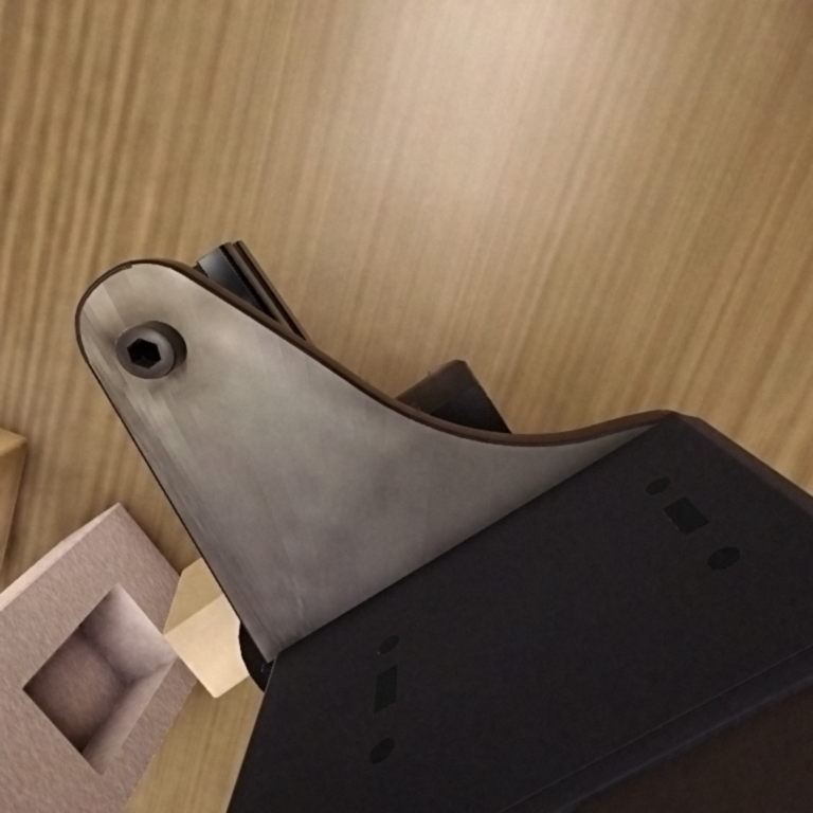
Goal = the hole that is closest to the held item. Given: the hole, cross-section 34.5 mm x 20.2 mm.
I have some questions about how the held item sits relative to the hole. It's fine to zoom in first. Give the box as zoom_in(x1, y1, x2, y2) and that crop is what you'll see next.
zoom_in(30, 423, 420, 813)
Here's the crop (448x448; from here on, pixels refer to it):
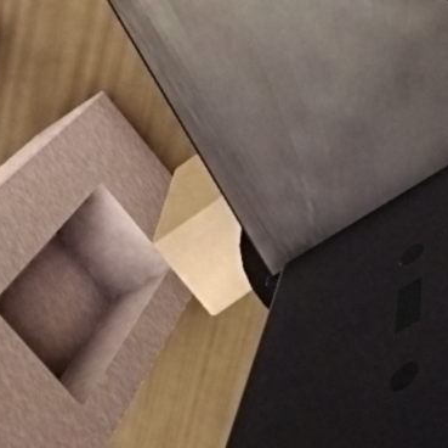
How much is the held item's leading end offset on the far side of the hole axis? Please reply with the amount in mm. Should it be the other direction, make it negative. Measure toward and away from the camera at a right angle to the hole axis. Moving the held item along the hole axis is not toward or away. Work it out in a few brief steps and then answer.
Leading end at [191, 237], hole at [92, 282]
Gap along the axis ≈ 18.3 mm
Pushed straight in, it lands at [108, 288]
Its miss has a component of 11.4 px farther from the camera
Scale that way ≈ 4.43 px/mm
Offset = 11.4 / 4.43 = 2.6 mm
=> +2.6
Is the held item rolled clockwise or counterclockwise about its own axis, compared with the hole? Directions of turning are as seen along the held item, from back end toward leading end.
counterclockwise
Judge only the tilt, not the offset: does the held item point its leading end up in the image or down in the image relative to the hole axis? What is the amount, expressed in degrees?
down, 4 deg
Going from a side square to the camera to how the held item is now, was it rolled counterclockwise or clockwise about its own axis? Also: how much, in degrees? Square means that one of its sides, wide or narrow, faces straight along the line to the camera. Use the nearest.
counterclockwise, 18 deg
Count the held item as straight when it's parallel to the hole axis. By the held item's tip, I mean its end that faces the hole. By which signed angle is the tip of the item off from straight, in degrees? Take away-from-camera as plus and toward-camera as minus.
-16°
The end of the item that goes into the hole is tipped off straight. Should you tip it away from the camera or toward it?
away
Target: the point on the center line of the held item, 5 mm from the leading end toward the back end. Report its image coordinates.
[217, 219]
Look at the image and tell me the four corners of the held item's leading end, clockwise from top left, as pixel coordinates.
[174, 168], [225, 230], [212, 319], [150, 246]
